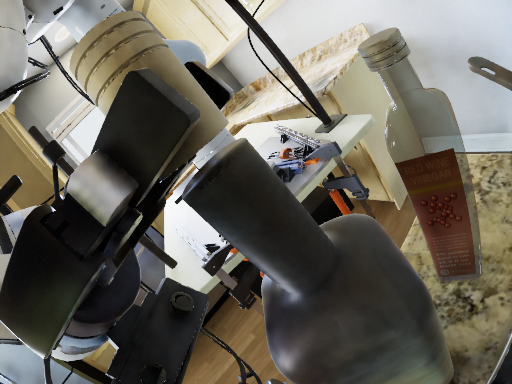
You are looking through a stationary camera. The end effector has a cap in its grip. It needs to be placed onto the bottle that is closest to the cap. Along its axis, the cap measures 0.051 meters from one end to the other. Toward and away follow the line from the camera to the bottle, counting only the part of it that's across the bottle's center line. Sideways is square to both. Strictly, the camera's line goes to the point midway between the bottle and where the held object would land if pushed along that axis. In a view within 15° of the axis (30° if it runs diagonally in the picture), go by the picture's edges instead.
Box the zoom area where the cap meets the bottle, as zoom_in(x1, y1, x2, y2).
zoom_in(70, 40, 300, 270)
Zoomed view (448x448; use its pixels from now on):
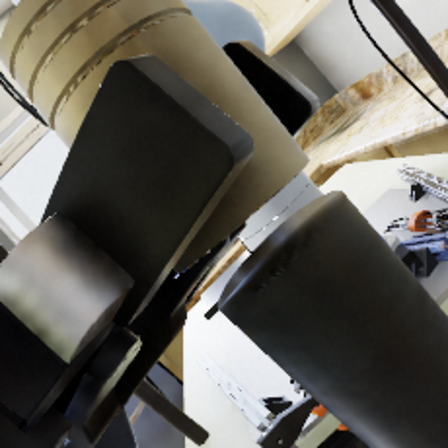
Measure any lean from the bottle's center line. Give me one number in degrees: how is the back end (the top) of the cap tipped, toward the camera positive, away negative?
-4°
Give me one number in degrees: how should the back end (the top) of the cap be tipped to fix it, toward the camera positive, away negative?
+4°
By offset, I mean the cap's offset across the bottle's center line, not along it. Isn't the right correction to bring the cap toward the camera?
Yes
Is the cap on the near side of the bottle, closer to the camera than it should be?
No
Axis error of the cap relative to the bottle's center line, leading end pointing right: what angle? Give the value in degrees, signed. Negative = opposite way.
-3
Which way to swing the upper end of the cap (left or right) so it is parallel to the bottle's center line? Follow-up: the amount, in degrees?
left, 3°
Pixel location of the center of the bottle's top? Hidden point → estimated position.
[278, 248]
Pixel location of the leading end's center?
[243, 216]
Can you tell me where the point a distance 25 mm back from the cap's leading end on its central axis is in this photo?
[151, 107]
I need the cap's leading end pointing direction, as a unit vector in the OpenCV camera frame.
[0.61, 0.73, 0.31]
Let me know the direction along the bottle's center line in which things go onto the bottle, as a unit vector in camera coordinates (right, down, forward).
[0.62, 0.68, 0.39]
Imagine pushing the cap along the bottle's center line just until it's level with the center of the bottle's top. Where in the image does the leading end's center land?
[272, 247]
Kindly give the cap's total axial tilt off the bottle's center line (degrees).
5°
